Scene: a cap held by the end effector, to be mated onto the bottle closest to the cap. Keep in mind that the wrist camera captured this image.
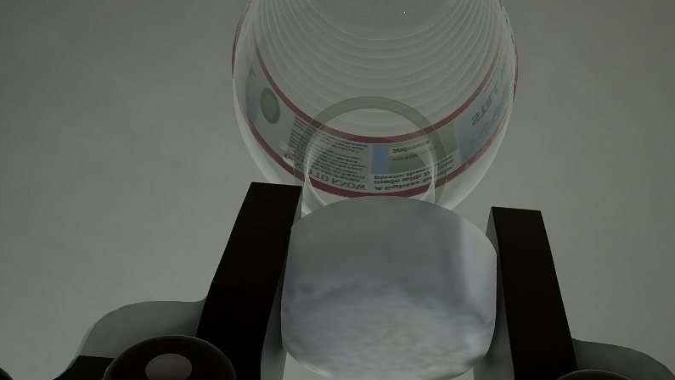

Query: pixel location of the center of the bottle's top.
(369, 196)
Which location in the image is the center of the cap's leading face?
(388, 263)
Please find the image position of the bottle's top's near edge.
(370, 135)
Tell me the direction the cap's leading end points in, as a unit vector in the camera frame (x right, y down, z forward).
[0.05, -0.78, 0.62]
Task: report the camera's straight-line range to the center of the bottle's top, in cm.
15.4 cm
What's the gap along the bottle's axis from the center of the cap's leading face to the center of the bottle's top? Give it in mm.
36.2 mm
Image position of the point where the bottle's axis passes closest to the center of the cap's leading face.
(362, 321)
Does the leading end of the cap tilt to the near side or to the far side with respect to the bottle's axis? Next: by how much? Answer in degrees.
near side, 22 degrees
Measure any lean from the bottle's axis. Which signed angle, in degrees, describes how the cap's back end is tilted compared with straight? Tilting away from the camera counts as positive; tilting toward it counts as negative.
+22°
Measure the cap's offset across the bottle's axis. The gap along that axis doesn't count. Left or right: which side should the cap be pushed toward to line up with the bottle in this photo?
left
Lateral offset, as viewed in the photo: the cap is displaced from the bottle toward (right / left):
Right
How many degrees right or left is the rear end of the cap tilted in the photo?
2° left.
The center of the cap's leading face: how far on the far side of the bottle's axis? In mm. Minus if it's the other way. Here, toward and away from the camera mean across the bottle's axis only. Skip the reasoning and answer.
-9.4
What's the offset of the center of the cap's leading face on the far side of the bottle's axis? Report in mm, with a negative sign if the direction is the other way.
-9.4
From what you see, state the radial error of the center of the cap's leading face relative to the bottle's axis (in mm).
10.0 mm
